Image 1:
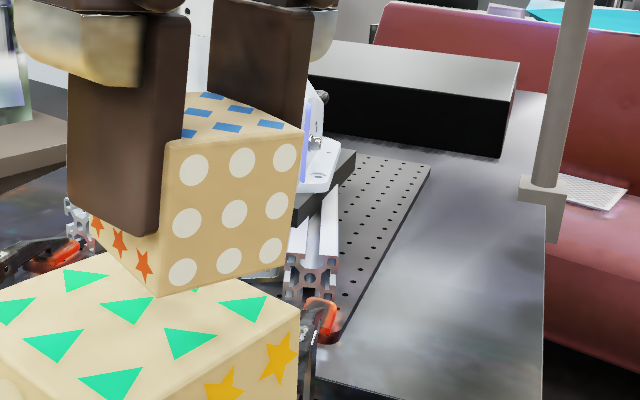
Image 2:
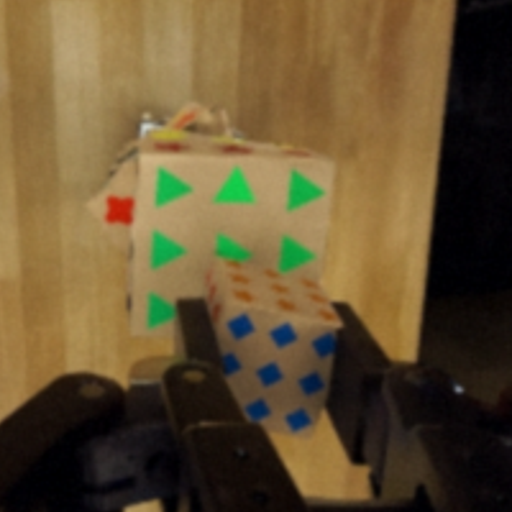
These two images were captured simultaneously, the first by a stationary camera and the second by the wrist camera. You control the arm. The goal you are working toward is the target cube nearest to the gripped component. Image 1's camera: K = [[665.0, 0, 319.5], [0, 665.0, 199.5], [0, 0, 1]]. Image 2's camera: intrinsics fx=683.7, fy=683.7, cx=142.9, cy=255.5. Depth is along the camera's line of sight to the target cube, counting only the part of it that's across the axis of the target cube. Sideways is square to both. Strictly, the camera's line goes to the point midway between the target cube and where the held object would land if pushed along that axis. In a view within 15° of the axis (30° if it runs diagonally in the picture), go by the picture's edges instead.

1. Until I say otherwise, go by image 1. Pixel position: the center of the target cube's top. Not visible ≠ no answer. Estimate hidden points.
[128, 306]

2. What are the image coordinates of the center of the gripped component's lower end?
[186, 250]

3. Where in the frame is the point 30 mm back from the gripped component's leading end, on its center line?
[197, 112]

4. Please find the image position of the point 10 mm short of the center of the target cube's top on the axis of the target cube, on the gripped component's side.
[126, 266]

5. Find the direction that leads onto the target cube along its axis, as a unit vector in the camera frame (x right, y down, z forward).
[-0.07, 0.93, 0.36]

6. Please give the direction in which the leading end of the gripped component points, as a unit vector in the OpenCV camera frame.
[-0.15, 0.92, 0.37]

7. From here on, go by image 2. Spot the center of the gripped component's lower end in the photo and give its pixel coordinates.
[249, 318]

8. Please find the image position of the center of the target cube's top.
[229, 252]

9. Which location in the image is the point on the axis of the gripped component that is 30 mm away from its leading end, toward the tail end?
[270, 373]

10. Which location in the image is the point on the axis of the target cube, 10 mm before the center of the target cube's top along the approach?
[232, 262]

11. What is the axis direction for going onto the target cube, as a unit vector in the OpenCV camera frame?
[0.02, -0.26, 0.96]

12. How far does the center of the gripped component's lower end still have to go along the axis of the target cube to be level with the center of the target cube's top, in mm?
16.6 mm

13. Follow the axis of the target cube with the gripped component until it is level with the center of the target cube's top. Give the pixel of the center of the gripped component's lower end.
[242, 297]

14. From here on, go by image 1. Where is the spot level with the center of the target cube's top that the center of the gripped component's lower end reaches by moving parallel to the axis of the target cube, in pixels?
[186, 319]

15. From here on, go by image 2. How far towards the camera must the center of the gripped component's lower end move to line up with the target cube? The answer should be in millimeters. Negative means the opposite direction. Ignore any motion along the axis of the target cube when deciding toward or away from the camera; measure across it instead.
14.2

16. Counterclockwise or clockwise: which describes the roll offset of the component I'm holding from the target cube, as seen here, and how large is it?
Clockwise, 12°.

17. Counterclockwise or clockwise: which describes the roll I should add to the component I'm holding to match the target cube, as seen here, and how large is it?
Counterclockwise, 12°.

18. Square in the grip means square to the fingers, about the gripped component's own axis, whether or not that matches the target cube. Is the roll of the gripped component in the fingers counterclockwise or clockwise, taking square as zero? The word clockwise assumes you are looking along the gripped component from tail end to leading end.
clockwise

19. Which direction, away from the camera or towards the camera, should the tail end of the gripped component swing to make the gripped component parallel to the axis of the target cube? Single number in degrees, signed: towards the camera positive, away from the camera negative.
4

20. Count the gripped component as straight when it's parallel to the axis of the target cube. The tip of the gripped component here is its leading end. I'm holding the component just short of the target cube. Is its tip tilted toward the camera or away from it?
Toward the camera.

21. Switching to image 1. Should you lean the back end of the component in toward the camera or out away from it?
away

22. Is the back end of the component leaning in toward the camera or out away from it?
toward
